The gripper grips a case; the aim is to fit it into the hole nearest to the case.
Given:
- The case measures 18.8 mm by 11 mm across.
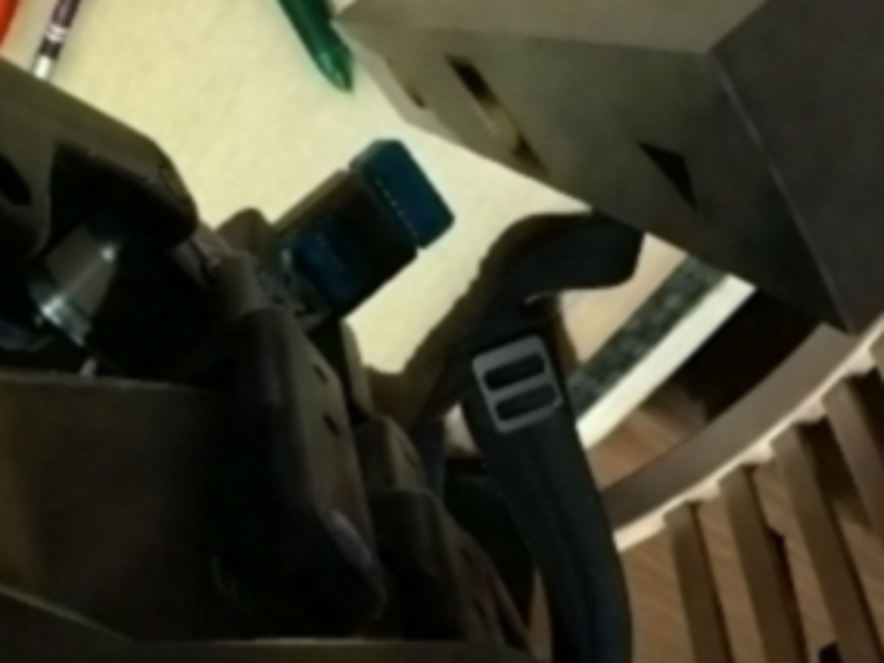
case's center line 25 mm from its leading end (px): (311, 268)
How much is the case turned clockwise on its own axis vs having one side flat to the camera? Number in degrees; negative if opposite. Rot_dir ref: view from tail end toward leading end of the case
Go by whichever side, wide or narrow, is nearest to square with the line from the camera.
16
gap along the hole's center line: 17.7 mm
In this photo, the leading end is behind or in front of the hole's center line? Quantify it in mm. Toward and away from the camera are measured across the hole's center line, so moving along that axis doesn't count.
Can't tell exactly from this view: somewhere between 3.0 mm in front and 8.0 mm behind. I'd look again from closer, or from another side.
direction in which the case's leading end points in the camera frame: [0.77, -0.64, 0.04]
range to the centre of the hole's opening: 17.9 cm
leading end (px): (420, 177)
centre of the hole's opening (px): (495, 113)
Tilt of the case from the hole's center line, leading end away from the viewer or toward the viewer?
away
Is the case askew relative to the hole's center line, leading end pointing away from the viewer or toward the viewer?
away
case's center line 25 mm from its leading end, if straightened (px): (308, 266)
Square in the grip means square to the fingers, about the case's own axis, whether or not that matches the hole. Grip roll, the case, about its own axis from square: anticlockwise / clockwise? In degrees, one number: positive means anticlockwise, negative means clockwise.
1
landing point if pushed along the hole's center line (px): (497, 115)
